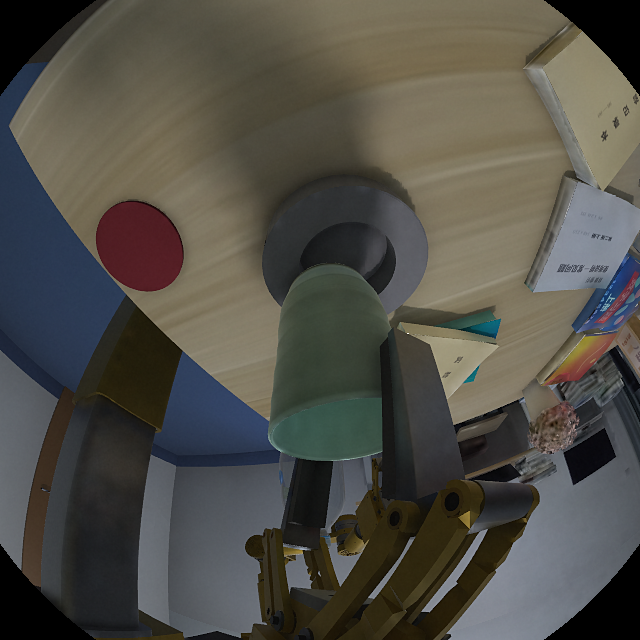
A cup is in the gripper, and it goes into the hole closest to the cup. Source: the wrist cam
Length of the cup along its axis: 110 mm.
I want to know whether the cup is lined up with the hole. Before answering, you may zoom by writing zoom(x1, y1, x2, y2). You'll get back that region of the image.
zoom(120, 160, 510, 550)
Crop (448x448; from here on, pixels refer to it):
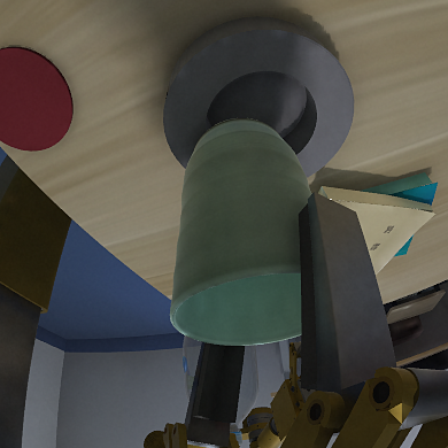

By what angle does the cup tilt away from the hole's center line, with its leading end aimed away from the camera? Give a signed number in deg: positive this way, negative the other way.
1

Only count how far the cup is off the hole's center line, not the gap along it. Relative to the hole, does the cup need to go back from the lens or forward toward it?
Forward toward the lens, 18 mm.

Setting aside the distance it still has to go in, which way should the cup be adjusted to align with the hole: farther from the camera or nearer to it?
Nearer

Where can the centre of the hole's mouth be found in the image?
[262, 125]

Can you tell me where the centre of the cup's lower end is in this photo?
[239, 156]

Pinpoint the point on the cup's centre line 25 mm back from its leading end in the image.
[242, 182]

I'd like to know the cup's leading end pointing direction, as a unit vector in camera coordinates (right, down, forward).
[-0.06, -0.69, 0.72]

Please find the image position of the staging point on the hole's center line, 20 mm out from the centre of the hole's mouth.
[267, 144]

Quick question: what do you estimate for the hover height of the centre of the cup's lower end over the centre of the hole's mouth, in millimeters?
5

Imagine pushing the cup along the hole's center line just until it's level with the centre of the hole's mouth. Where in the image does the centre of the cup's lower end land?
[238, 152]
